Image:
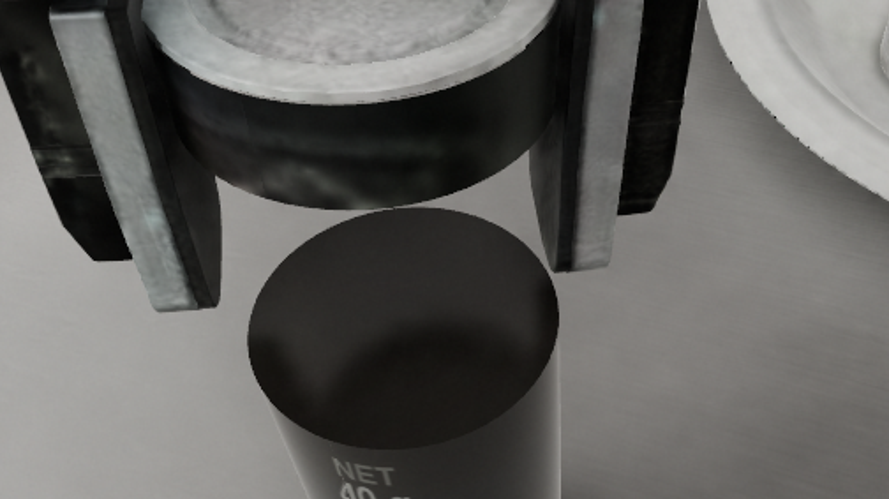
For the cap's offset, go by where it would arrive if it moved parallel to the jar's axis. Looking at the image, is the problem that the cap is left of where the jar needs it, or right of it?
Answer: It's right of it.
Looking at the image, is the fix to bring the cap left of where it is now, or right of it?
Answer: The fix is to bring it left.
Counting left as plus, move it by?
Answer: 1 mm
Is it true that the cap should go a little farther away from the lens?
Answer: No
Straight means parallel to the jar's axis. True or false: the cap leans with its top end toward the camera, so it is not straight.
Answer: False
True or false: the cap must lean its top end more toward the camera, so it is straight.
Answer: True
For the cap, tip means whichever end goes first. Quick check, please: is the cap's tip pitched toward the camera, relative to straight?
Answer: Yes
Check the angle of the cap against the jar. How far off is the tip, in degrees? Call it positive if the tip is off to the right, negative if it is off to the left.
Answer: -3°
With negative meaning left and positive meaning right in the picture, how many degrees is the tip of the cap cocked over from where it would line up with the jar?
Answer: -3°
